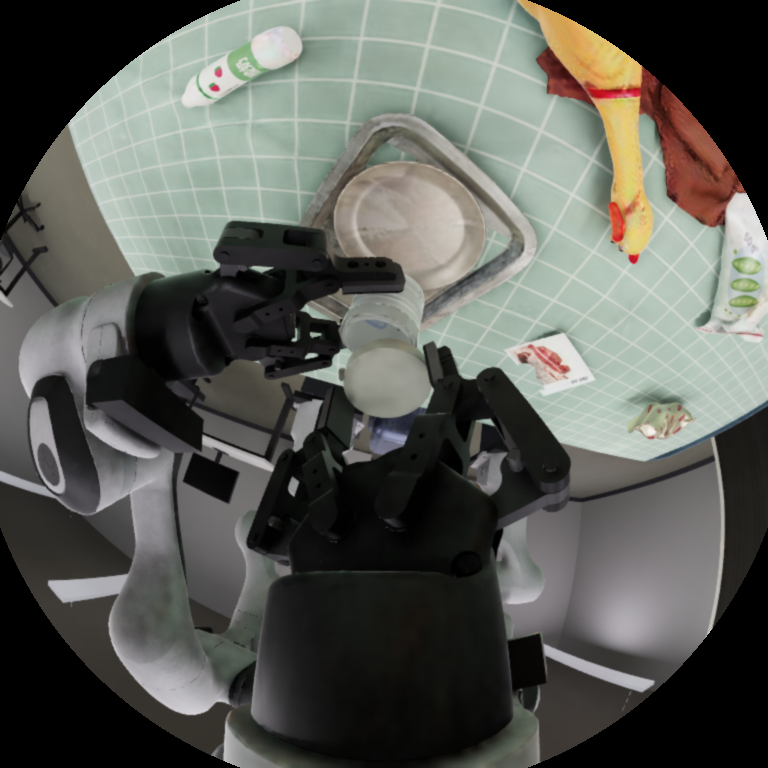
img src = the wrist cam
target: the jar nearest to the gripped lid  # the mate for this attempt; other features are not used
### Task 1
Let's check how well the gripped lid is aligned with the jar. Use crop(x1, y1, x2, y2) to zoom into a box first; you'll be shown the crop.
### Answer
crop(310, 290, 490, 470)
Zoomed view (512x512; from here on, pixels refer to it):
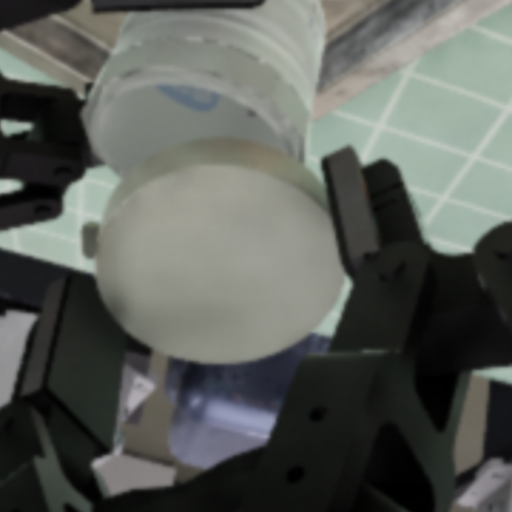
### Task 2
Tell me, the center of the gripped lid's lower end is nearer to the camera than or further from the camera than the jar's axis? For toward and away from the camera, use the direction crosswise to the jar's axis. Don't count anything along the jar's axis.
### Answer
Further
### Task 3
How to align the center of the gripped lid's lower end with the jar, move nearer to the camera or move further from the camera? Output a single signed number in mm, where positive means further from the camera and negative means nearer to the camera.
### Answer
-11.4
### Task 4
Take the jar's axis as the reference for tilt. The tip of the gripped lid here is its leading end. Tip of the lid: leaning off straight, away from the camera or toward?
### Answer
Away
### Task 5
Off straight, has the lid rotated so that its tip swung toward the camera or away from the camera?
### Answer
Away from the camera
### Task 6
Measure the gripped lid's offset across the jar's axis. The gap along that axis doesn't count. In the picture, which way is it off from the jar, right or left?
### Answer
right
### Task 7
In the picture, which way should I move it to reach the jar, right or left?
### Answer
left
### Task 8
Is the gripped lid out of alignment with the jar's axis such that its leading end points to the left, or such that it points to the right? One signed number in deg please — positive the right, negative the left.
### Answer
-8
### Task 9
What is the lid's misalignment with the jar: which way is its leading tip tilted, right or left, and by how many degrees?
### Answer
Left, 8 degrees
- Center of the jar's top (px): (191, 151)
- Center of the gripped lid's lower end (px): (210, 242)
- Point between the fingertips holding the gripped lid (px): (215, 253)
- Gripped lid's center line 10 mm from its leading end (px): (210, 270)
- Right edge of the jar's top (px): (292, 181)
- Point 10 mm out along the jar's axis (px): (179, 188)
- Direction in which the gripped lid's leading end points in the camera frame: [0.00, -0.61, 0.79]
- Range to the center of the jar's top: 17.5 cm
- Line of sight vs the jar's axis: 54°
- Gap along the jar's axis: 13.9 mm
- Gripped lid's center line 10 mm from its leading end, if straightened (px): (200, 281)
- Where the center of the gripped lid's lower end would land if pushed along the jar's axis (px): (224, 191)
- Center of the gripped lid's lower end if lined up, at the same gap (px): (175, 203)
